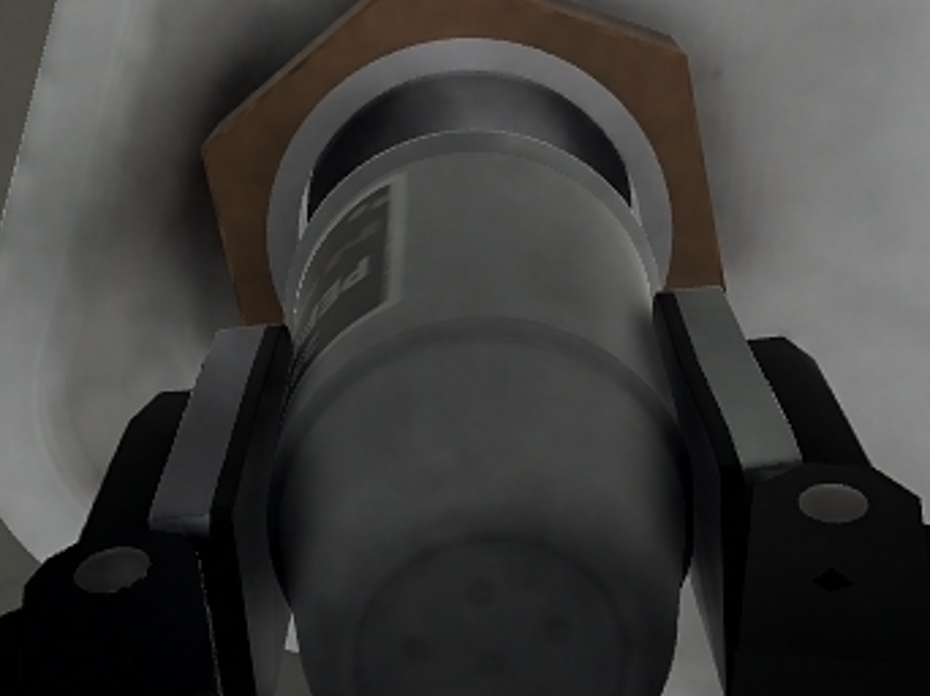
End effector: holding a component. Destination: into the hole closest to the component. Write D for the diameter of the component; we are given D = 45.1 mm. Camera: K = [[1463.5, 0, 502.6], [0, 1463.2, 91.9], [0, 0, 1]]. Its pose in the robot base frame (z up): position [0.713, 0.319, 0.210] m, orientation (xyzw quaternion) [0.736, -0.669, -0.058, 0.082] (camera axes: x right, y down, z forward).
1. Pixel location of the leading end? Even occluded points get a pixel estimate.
[473, 308]
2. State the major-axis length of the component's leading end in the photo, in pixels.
373
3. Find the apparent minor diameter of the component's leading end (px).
351
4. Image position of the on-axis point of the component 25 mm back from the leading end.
[477, 392]
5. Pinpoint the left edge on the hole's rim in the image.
[298, 240]
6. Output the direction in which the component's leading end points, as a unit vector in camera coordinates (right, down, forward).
[-0.03, -0.21, 0.98]
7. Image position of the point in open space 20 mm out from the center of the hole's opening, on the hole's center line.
[470, 287]
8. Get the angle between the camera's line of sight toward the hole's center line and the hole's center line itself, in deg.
17
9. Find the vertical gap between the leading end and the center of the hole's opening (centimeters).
2.07
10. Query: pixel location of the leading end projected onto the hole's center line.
[470, 289]
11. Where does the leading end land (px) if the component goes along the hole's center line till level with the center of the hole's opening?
[472, 255]
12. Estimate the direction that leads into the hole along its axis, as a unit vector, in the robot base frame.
[0.00, 0.00, -1.00]
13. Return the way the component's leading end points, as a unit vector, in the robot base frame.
[0.01, 0.01, -1.00]
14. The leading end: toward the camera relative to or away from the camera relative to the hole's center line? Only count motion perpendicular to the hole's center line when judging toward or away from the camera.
away
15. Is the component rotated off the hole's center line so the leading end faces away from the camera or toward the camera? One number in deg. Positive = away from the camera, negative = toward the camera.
0
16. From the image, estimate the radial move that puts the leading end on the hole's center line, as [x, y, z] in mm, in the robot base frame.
[2.4, 0.6, 0.0]
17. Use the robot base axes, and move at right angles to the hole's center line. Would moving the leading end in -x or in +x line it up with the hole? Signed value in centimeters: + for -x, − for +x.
-0.24
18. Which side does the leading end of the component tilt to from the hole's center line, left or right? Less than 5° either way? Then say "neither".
neither
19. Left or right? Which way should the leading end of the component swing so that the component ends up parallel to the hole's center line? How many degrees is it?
1° right
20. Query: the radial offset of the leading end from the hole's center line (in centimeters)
0.25
